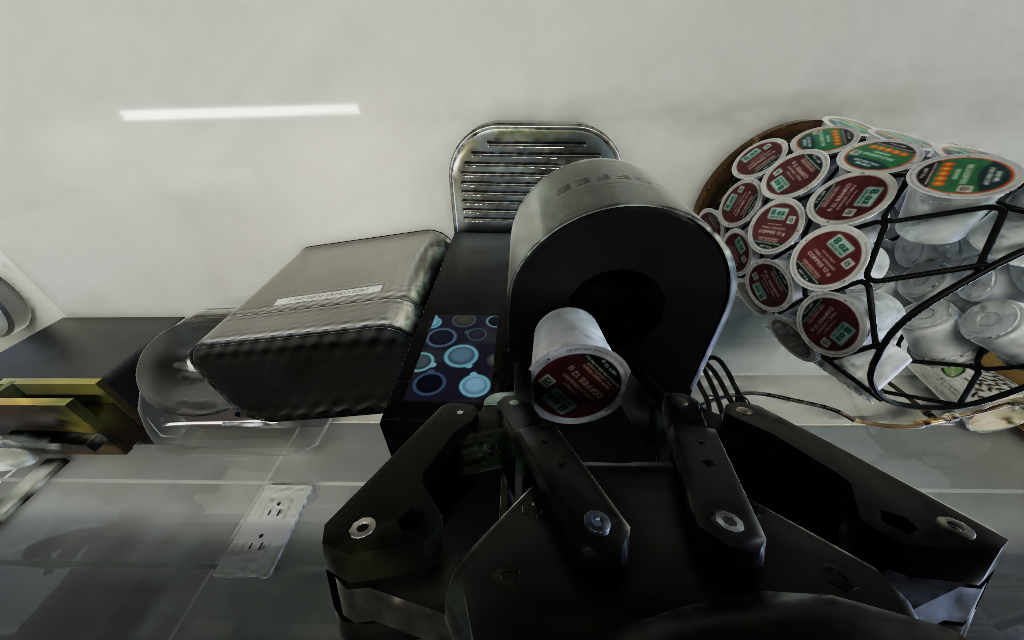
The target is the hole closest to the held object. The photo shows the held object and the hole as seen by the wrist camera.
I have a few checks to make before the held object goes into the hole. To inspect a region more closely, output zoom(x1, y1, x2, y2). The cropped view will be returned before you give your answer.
zoom(390, 140, 740, 490)
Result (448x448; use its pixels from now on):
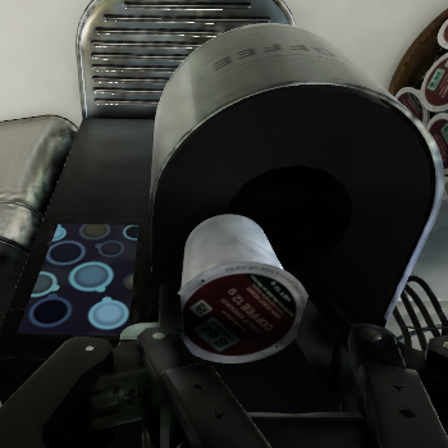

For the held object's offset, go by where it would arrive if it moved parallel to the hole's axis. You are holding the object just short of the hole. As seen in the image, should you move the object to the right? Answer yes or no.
Yes

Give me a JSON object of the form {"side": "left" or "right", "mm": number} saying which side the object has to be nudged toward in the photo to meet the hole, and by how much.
{"side": "right", "mm": 28.7}

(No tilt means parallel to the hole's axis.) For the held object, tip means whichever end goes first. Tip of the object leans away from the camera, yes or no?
Yes

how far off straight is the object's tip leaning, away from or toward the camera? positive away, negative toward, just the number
+3°

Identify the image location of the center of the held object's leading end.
[224, 246]

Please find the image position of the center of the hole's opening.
[286, 221]

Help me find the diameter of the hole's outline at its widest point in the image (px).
131 px

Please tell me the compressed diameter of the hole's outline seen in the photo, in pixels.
99 px

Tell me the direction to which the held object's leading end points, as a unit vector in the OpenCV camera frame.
[0.02, -0.55, 0.84]

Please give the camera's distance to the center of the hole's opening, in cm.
20.2 cm

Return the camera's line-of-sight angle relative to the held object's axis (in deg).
36°

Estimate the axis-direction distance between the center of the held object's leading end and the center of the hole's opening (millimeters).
4.4 mm

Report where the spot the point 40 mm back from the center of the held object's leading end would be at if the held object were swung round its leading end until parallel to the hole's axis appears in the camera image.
[235, 313]

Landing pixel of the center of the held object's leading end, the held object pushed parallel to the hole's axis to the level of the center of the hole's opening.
[223, 240]

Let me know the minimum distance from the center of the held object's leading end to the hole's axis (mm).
28.8 mm
